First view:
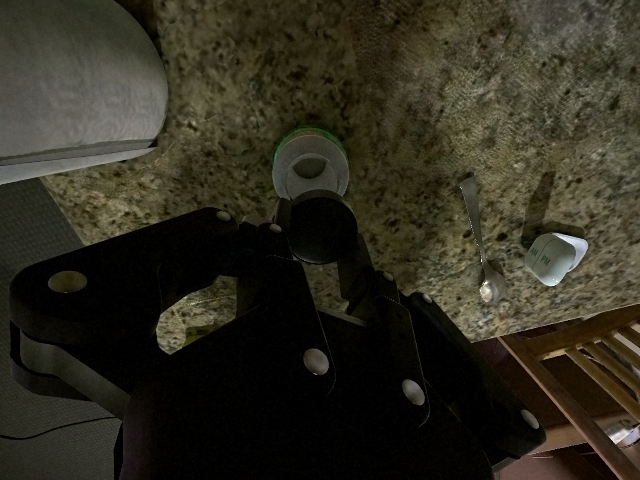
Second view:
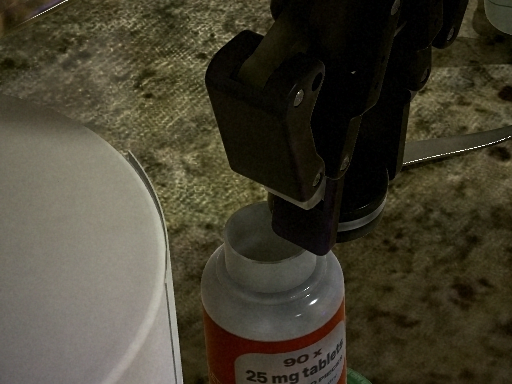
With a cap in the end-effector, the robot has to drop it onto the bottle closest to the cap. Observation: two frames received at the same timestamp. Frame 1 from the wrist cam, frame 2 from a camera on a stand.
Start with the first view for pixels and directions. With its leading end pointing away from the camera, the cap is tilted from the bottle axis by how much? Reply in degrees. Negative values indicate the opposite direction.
-6.4
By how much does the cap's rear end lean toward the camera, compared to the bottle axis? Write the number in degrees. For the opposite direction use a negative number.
-6.4
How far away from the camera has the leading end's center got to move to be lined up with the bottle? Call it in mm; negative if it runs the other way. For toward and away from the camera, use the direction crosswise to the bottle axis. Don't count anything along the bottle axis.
-19.8
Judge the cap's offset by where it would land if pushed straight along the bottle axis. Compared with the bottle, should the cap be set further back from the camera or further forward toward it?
Further forward
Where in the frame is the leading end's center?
(319, 222)
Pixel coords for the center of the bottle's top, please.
(312, 184)
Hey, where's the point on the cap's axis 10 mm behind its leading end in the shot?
(319, 230)
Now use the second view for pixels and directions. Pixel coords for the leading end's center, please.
(325, 202)
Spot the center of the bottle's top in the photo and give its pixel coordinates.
(269, 231)
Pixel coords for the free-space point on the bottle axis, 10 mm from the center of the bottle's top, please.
(267, 210)
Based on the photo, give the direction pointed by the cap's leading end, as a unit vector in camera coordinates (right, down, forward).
[-0.06, 0.72, 0.69]
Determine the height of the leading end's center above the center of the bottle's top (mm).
11.1 mm
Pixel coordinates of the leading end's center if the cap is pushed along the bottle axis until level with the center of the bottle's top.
(326, 226)
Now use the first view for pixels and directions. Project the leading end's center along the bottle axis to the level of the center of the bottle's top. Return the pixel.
(318, 216)
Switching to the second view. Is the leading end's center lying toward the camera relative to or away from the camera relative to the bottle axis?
away
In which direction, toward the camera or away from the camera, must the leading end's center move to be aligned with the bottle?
toward
